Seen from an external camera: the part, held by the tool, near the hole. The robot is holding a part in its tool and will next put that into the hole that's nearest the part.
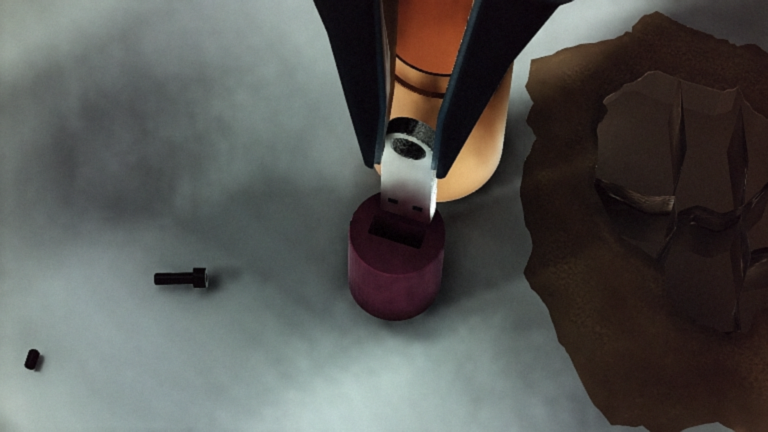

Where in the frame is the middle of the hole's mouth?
(397, 231)

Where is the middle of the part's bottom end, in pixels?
(407, 209)

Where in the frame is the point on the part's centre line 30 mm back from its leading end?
(410, 146)

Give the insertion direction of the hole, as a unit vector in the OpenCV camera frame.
[-0.02, 0.44, 0.90]

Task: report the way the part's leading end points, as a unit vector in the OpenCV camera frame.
[-0.01, 0.46, 0.89]

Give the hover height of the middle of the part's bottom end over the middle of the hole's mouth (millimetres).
1.7 mm

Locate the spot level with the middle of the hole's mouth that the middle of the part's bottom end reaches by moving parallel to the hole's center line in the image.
(407, 212)

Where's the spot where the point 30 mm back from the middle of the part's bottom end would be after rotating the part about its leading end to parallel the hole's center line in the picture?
(411, 149)

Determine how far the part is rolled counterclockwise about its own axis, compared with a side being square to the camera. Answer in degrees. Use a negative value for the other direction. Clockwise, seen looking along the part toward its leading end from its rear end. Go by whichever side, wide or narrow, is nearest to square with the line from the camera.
-17

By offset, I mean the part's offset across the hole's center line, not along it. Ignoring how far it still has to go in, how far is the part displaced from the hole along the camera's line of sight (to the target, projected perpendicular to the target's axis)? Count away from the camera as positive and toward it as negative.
+5.2 mm

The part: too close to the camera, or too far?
Too far

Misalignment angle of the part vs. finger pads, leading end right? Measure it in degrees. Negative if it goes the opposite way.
1

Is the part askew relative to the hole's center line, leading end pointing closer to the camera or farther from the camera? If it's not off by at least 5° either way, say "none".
none

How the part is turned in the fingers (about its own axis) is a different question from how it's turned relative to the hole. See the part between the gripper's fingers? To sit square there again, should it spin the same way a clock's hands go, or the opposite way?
It should spin the opposite way to a clock's hands, by 9°.
